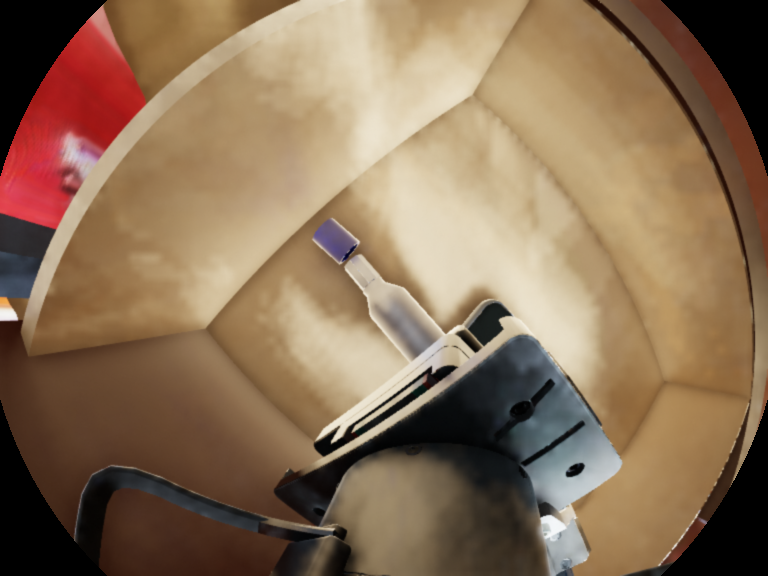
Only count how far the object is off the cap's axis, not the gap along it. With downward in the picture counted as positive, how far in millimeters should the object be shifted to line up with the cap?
-2.6 mm
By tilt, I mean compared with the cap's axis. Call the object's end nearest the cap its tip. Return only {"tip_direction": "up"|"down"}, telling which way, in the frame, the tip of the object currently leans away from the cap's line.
{"tip_direction": "up"}
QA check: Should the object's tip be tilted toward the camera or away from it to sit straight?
The tip should be tilted 15° toward the camera.
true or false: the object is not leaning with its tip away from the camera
false
